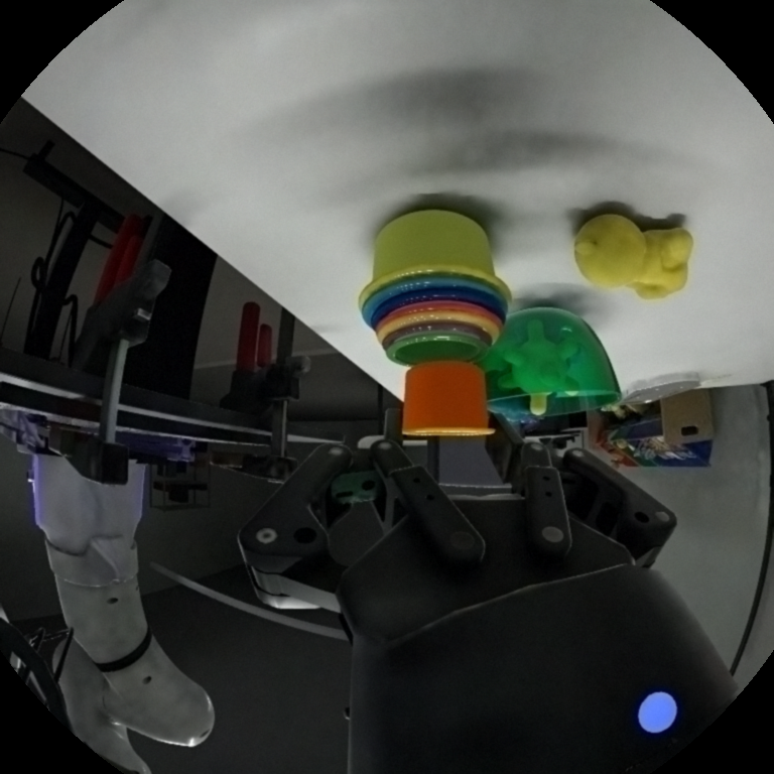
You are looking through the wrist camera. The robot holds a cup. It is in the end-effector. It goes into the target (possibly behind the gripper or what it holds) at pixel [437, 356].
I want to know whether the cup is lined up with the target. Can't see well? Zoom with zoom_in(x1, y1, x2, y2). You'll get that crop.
zoom_in(330, 340, 490, 500)
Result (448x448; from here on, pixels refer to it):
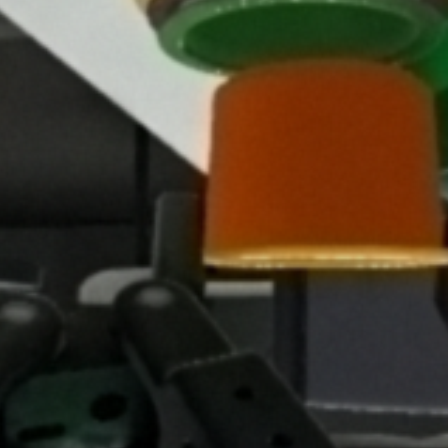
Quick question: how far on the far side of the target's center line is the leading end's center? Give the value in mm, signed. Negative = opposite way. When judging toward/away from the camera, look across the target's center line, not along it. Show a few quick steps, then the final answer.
Leading end at (322, 84), target at (301, 46)
Gap along the axis ≈ 7.1 mm
Pushed straight in, it lands at (321, 48)
Its miss has a component of 3.1 px farther from the camera
Scale that way ≈ 1.58 px/mm
Offset = 3.1 / 1.58 = 2.0 mm
=> 2.0
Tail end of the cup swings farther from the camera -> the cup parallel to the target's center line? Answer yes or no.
No
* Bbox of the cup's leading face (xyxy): [218, 56, 426, 105]
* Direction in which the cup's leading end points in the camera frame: [0.02, -0.98, 0.18]
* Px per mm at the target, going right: 5.2
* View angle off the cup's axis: 77°
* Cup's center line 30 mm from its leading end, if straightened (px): (326, 241)
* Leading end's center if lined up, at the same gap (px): (302, 81)
